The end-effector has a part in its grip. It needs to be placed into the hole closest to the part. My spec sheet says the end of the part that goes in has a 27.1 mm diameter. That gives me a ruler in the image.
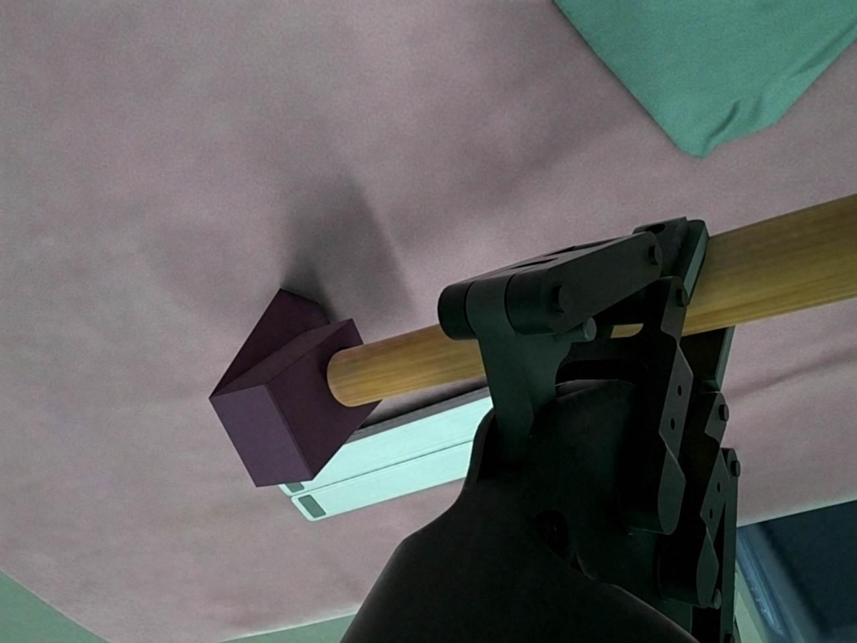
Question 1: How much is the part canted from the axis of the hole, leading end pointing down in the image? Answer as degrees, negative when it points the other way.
1

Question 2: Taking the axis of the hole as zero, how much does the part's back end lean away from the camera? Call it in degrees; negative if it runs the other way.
-3

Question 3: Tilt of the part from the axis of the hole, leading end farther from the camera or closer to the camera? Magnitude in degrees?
Farther, 3°

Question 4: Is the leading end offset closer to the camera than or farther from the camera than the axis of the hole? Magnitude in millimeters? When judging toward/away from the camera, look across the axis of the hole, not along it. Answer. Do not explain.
Closer, 13.8 mm

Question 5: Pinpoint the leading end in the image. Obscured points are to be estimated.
(345, 379)

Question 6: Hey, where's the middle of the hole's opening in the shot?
(349, 373)

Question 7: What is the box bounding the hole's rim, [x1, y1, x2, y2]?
[330, 346, 366, 401]

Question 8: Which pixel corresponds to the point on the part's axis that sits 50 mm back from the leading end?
(431, 356)

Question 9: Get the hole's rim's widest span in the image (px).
56 px

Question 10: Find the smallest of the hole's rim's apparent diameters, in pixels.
34 px

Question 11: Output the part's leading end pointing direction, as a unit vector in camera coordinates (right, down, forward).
[-0.83, 0.25, 0.50]

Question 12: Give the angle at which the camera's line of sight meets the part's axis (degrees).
49°

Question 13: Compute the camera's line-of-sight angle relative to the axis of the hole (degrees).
53°

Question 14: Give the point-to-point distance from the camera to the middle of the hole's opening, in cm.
27.3 cm

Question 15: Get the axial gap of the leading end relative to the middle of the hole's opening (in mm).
7.3 mm

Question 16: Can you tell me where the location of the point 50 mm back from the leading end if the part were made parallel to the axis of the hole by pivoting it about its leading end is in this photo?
(435, 358)

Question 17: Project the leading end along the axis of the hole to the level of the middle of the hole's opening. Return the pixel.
(333, 381)
